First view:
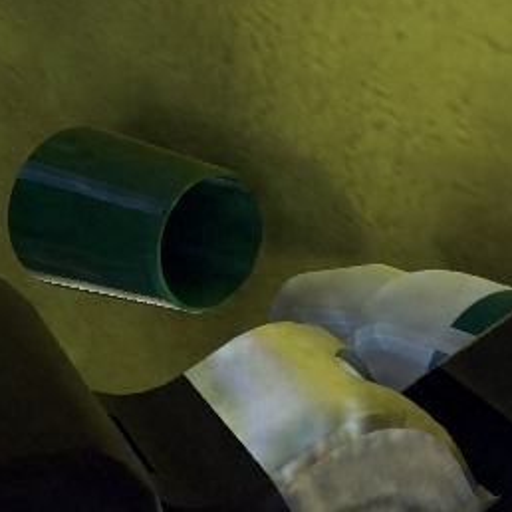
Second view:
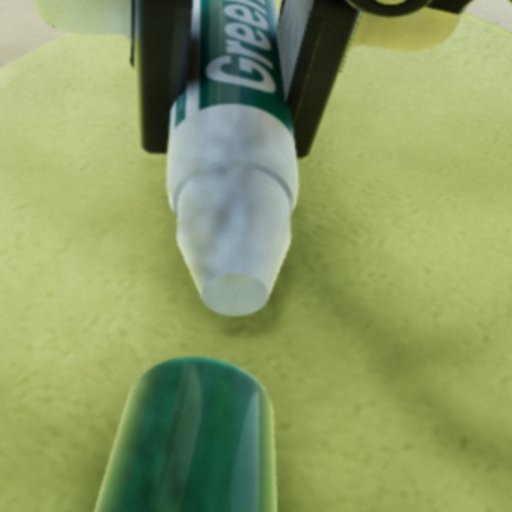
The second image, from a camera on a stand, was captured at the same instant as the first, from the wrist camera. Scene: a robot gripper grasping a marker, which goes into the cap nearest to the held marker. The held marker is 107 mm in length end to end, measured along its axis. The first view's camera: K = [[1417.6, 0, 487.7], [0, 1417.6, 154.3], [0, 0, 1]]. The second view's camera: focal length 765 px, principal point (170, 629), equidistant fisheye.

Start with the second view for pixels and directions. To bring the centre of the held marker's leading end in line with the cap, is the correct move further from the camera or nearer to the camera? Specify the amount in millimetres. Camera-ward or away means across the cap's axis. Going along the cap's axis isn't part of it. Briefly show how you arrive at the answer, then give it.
The second view: leading end at (235, 295), cap at (200, 405)
The first view: leading end at (301, 311), cap at (211, 242)
Let g be the gap along the axis, d the offset away from the second view's camera, and s the offset to the right in the second view
s ≈ 2.5 mm
In the second view it looks 13.9 mm out along the axis: 0.76 g - 0.65 d + 0.01 s = 13.9
In the first view it looks 10.5 mm out along the axis: 0.72 g + 0.45 d + 0.54 s = 10.5
Solving: g = 15.1 mm, d = -3.7 mm
So: further, 3.7 mm
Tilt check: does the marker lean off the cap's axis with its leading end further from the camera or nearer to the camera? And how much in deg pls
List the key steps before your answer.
Leading end at (235, 295)
50 mm back along its center line: (228, 72)
If it were straight, that would be at (252, 111)
The difference has a component of 37.9 px nearer to the camera
At about 5.16 px/mm, that's 37.9 / 5.16 = 7.3 mm
Its back end leans asin(7.3 / 50) = 8° that way, so its leading end points further from the camera
So: further, 8°
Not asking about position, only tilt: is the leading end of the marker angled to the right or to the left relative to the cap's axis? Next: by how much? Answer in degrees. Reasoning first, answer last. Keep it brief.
Leading end at (235, 295)
50 mm back along its center line: (228, 72)
If it were straight, that would be at (252, 111)
The difference has a component of 27.1 px to the left
At about 6.21 px/mm, that's 27.1 / 6.21 = 4.4 mm
Its back end leans asin(4.4 / 50) = 5° that way, so its leading end points to the right
So: right, 5°
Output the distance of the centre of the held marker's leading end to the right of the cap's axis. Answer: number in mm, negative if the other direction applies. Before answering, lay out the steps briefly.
Leading end at (235, 295), cap at (200, 405)
Gap along the axis ≈ 15.1 mm
Pushed straight in, it lands at (226, 385)
Its miss has a component of 23.1 px to the right
Scale that way ≈ 9.2 px/mm
Offset = 23.1 / 9.2 = 2.5 mm
So: 2.5
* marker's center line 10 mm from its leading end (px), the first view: (364, 336)
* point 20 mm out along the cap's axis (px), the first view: (352, 279)
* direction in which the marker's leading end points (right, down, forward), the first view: [-0.70, -0.17, 0.69]
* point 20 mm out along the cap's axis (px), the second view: (215, 290)
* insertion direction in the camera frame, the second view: [-0.12, 0.91, -0.41]
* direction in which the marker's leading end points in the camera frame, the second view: [-0.03, 0.96, -0.27]
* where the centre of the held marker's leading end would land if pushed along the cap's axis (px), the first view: (197, 281)
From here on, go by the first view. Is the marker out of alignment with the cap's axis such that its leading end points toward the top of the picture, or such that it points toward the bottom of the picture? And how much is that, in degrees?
up, 3°
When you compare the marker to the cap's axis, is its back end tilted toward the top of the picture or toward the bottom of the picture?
down
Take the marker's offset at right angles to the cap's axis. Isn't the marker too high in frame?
No
